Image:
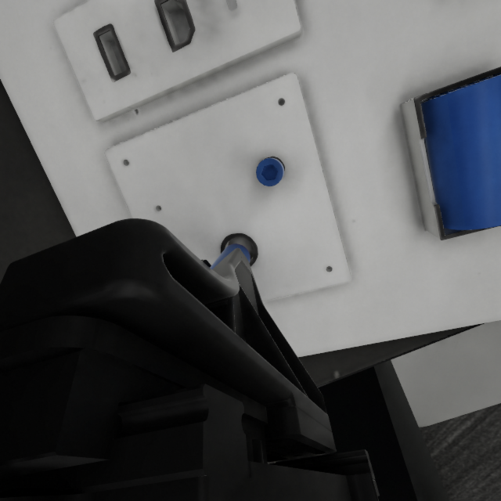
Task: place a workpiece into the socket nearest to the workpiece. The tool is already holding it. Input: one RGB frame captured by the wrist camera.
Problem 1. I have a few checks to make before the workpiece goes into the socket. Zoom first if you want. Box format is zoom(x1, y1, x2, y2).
zoom(190, 200, 290, 300)
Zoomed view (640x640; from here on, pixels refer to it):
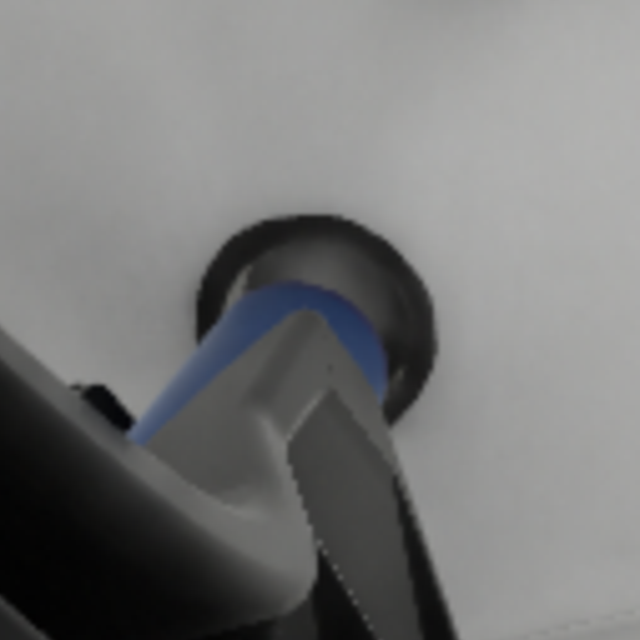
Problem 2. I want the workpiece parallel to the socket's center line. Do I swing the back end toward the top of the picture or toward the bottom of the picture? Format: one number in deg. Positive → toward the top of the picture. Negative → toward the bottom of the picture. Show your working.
Leading end at [298, 367]
10 mm back along its center line: [274, 403]
If it were straight, that would be at [273, 405]
The difference has a component of 2.2 px toward the top of the picture
At about 11.32 px/mm, that's 2.2 / 11.32 = 0.2 mm
Its back end leans asin(0.2 / 10) = 1° that way, so its leading end points toward the bottom of the picture
So: -1
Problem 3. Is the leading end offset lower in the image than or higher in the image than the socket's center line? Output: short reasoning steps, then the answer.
Leading end at [298, 367], socket at [315, 333]
Gap along the axis ≈ 4.2 mm
Pushed straight in, it lands at [307, 353]
Its miss has a component of 20.4 px toward the bottom of the picture
Scale that way ≈ 10.59 px/mm
Offset = 20.4 / 10.59 = 1.9 mm
So: Lower
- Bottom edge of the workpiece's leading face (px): [298, 453]
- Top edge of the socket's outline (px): [314, 240]
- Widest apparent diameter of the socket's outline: 192 px
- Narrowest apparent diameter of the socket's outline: 177 px
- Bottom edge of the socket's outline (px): [316, 423]
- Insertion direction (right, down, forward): [0.16, -0.30, 0.94]
